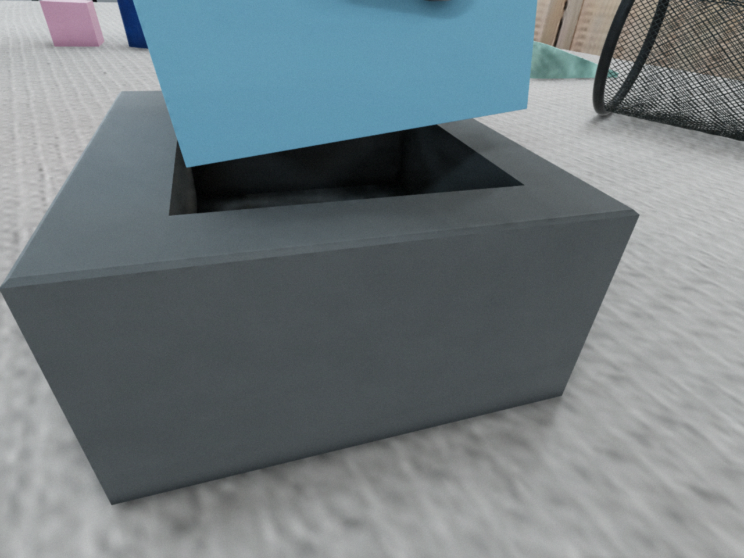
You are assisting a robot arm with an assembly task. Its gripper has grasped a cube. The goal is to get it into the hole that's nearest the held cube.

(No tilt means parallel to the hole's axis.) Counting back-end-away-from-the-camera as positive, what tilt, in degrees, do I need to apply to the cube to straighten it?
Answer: -3.0 degrees

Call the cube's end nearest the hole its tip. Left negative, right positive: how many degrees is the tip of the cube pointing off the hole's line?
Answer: 7.6°

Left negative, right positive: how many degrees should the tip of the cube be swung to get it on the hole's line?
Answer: -7.6°

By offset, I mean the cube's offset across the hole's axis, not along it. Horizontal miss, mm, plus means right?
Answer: 1 mm

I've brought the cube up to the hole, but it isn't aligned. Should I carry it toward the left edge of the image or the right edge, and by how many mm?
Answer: The left edge, 1 mm

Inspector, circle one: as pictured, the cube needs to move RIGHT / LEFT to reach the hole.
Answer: Left
